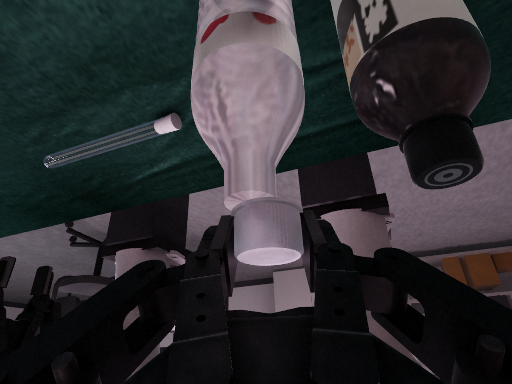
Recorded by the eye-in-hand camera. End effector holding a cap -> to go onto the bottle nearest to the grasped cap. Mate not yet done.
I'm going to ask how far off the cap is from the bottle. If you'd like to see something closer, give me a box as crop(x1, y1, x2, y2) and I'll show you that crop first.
crop(210, 170, 350, 310)
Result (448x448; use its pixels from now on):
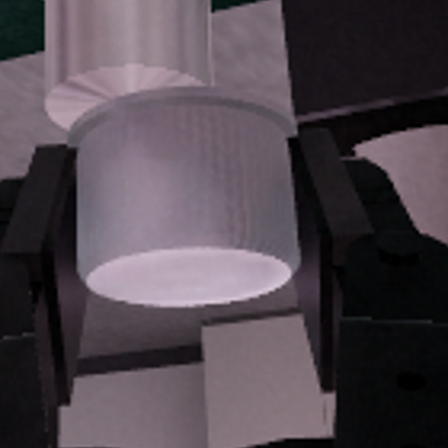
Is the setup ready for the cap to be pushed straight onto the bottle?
Not yet. Move the cap 7.8 mm left. Then guide it straight on.
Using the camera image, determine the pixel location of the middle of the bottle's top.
[129, 106]
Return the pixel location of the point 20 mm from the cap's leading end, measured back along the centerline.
[188, 265]
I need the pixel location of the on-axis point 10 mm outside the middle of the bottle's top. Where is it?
[131, 167]
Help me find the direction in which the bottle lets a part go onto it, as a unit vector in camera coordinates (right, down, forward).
[-0.03, -0.88, 0.47]
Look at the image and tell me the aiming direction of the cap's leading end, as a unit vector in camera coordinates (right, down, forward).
[-0.03, -0.88, 0.46]
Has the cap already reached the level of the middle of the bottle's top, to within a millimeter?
No
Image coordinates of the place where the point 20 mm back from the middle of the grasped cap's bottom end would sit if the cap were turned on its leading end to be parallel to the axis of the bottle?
[188, 265]
